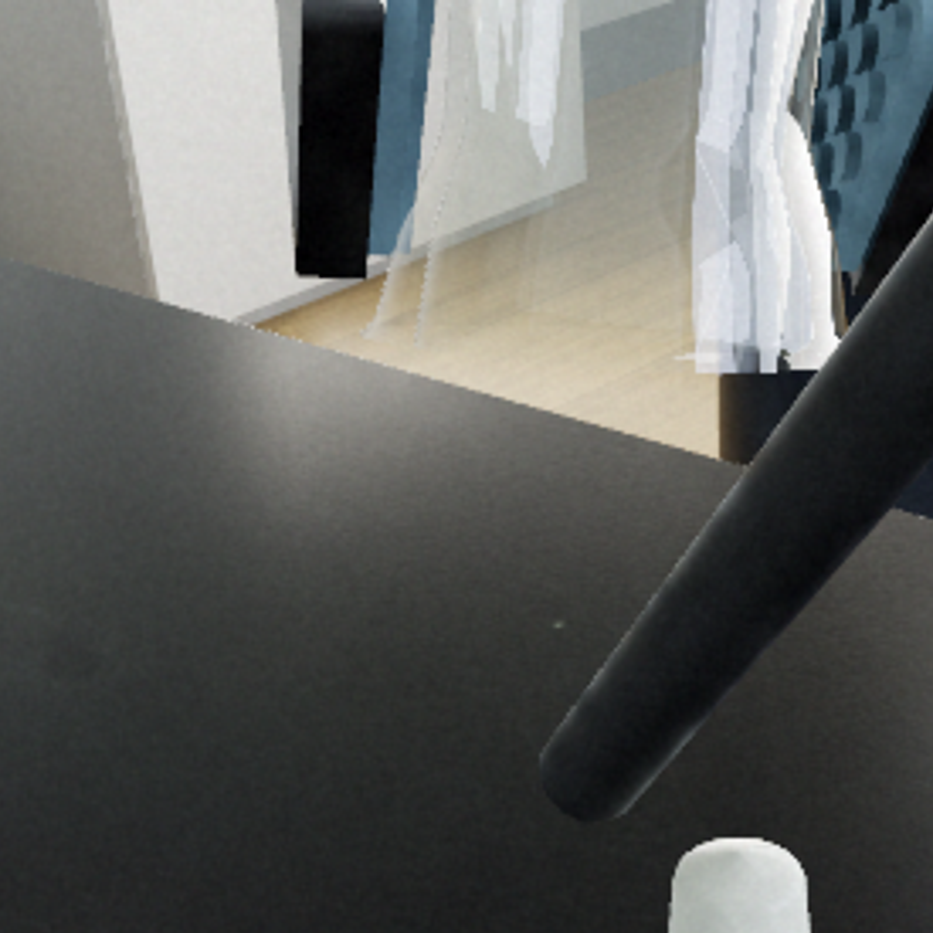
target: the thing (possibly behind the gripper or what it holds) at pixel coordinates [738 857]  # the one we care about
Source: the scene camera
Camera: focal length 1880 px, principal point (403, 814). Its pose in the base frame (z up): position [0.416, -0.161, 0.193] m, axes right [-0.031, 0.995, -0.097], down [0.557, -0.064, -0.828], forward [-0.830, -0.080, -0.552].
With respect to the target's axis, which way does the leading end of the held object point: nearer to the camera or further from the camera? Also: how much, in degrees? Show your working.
If it were straight, the held object would be seen about 70° from end-on
It's seen about 86° from end-on
Its top leans 86 - 70 = 16° further from the camera, so its leading end points nearer to the camera
Answer: nearer, 16 degrees
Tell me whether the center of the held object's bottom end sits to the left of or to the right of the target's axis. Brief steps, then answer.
Leading end at (607, 354), target at (738, 857)
Gap along the axis ≈ 37.9 mm
Pushed straight on, it lands at (624, 806)
Its miss has a component of 112.2 px to the left
Scale that way ≈ 12.82 px/mm
Offset = 112.2 / 12.82 = 8.8 mm
Answer: left
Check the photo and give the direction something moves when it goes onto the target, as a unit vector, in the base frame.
[0.00, 0.00, -1.00]
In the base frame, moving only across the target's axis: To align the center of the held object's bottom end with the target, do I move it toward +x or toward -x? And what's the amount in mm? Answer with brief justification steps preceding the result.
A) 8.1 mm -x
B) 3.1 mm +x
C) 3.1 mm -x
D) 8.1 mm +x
Move to the right ≈ 8.7 mm, along [0.08, 1.00, 0.00]
Move further from the camera ≈ -7.4 mm, along [-1.00, 0.08, 0.00]
x: 8.7 × 0.08 + -7.4 × -1.0 = 8.1 mm
Answer: D
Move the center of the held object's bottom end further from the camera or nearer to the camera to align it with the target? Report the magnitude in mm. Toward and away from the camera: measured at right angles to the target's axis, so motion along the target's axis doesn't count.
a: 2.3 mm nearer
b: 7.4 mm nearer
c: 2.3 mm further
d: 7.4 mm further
b
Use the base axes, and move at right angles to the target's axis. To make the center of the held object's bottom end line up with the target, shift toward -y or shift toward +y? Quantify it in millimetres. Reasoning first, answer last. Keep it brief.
Move to the right ≈ 8.7 mm, along [0.08, 1.00, 0.00]
Move further from the camera ≈ -7.4 mm, along [-1.00, 0.08, 0.00]
y: 8.7 × 1.0 + -7.4 × 0.08 = 8.1 mm
Answer: +y, 8.1 mm
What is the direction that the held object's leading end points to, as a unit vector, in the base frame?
[0.27, -0.13, -0.95]
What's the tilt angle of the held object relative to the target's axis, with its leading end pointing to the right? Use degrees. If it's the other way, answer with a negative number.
-6
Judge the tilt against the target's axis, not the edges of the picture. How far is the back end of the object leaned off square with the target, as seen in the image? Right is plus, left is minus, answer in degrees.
6°
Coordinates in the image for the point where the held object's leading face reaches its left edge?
(361, 339)
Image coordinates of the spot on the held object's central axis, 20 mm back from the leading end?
(631, 44)
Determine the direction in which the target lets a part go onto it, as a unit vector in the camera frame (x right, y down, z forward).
[0.10, 0.83, 0.55]
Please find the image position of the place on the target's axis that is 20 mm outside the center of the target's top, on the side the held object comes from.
(738, 627)
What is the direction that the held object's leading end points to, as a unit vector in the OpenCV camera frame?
[-0.05, 0.95, 0.31]
